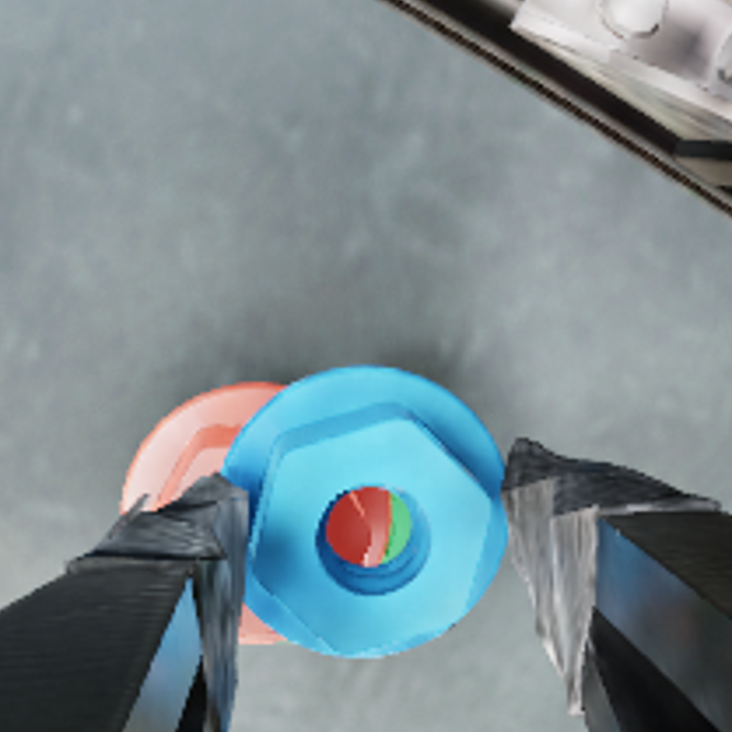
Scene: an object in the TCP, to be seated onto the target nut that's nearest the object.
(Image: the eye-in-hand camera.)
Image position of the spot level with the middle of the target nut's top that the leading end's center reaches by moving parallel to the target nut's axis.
[358, 502]
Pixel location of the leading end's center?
[362, 512]
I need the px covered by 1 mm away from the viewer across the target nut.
8.0
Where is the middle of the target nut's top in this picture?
[260, 543]
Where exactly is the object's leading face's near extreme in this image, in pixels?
[324, 369]
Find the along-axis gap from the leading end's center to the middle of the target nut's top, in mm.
4.1 mm
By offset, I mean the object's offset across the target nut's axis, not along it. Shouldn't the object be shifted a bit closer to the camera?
No
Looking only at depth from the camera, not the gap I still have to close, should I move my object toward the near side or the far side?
Toward the far side.
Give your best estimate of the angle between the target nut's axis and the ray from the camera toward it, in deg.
18°
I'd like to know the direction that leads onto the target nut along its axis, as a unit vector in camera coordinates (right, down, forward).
[-0.04, -0.22, 0.98]
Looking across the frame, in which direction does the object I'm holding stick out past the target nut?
To the right.
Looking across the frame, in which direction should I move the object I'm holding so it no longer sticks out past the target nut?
To the left.
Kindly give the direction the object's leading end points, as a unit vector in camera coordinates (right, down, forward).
[-0.01, -0.16, 0.99]
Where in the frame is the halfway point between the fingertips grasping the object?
[366, 490]
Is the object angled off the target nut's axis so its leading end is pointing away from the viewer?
Yes
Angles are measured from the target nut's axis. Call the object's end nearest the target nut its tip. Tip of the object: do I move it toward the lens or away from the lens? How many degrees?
Toward the lens, 4°
